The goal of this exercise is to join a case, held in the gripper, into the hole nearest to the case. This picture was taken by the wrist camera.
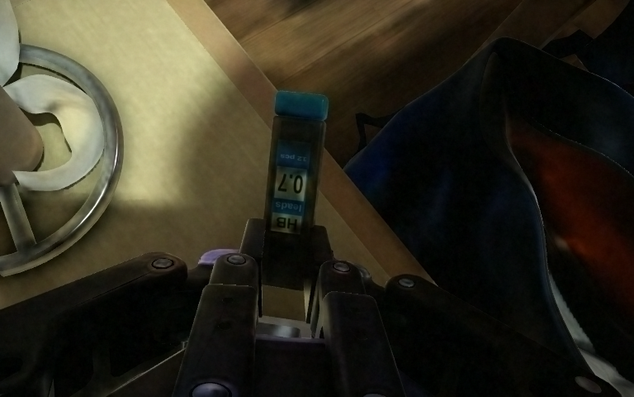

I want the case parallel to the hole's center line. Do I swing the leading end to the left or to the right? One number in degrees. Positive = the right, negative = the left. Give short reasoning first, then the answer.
Leading end at (282, 284)
50 mm back along its center line: (296, 159)
If it were straight, that would be at (307, 160)
The difference has a component of 11.0 px to the left
At about 2.63 px/mm, that's 11.0 / 2.63 = 4.2 mm
Its rear end leans asin(4.2 / 50) = 5° that way, so its leading end points to the right
Final answer: -5
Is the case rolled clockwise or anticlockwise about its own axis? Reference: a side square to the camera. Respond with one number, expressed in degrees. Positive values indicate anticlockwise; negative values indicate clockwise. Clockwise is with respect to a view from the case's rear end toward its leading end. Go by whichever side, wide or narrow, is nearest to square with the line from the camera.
-10
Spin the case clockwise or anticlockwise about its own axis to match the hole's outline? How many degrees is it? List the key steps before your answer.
Across its leading end, its midline runs from (259, 281) to (306, 288)
Matched to the hole, that would run from (258, 283) to (307, 286)
So it's rolled about 13° clockwise
Final answer: Anticlockwise, 13°
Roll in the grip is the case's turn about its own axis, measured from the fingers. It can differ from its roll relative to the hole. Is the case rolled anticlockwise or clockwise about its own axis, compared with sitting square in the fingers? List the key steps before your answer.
Across its leading end, its midline runs from (259, 281) to (306, 288)
Square in the fingers, that would run from (258, 283) to (307, 286)
So it's rolled about 12° clockwise
Final answer: Clockwise
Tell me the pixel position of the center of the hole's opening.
(272, 331)
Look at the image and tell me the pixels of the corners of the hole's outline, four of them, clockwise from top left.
(245, 320), (300, 328), (302, 343), (243, 334)
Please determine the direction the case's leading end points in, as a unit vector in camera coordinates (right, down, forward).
[-0.11, 0.98, 0.15]
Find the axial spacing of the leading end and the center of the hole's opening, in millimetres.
19.6 mm
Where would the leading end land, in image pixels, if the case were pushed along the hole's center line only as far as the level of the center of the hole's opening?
(273, 331)
